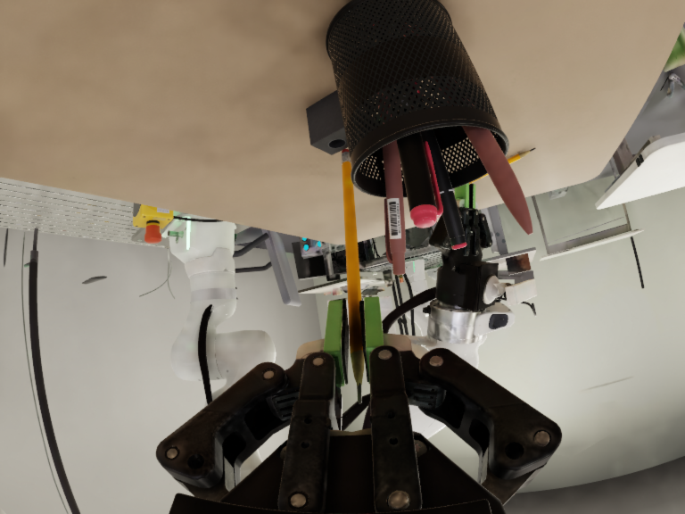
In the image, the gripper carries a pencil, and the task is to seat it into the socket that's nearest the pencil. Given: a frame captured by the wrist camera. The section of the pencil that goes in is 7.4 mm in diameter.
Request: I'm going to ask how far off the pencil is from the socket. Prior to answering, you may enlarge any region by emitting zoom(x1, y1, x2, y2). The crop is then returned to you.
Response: zoom(270, 100, 370, 200)
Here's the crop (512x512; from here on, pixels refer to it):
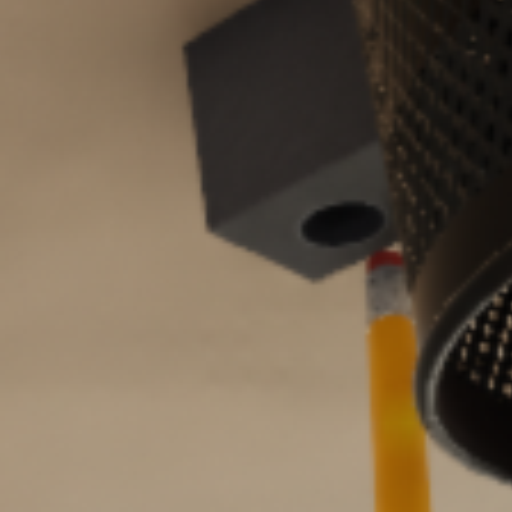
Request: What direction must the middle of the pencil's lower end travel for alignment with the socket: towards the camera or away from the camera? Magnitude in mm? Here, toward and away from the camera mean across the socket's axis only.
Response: towards, 9.2 mm
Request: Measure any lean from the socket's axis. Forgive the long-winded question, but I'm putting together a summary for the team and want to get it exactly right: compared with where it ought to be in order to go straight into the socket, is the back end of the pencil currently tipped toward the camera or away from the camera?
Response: Toward
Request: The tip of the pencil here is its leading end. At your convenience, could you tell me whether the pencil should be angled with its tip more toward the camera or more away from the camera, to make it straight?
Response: Toward
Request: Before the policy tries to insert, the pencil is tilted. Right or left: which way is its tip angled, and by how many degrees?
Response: Right, 4 degrees
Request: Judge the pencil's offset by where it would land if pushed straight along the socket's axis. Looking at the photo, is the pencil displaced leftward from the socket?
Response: No
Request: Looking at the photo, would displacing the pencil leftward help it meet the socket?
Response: Yes
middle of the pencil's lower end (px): (387, 264)
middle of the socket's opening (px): (342, 224)
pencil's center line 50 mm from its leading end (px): (402, 492)
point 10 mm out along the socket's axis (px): (352, 281)
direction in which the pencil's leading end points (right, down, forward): [-0.03, -0.83, 0.56]
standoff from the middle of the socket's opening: 3.1 mm
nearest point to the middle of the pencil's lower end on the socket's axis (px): (345, 242)
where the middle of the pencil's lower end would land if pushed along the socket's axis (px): (384, 247)
